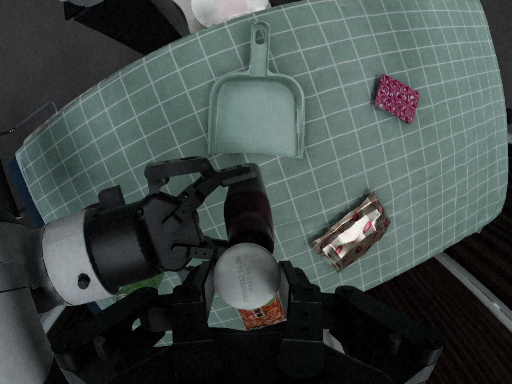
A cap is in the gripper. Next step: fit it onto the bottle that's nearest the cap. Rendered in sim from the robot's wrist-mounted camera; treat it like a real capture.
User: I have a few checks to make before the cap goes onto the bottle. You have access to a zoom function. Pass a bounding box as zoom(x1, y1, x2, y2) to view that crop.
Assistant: zoom(190, 200, 310, 320)
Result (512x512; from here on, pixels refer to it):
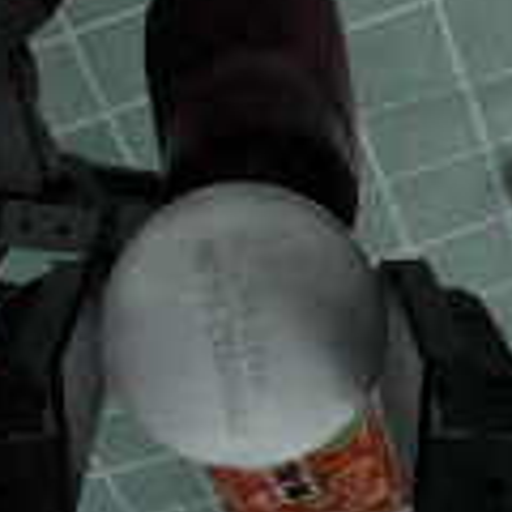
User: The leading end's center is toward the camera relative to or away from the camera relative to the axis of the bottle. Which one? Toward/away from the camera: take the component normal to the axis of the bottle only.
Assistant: away
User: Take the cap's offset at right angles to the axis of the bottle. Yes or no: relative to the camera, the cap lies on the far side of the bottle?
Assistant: Yes
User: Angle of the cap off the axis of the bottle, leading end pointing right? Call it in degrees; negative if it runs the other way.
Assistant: 0
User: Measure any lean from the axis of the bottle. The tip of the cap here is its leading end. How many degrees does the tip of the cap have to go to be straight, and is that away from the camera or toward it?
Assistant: 27°, toward the camera
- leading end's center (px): (243, 314)
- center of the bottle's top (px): (259, 207)
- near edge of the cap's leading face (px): (237, 181)
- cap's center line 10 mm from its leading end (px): (243, 327)
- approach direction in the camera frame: [-0.05, -0.32, 0.95]
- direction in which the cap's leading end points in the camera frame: [-0.03, 0.16, 0.99]
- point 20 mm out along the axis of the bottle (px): (263, 273)
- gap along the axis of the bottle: 27 mm
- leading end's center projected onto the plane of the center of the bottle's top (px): (240, 223)
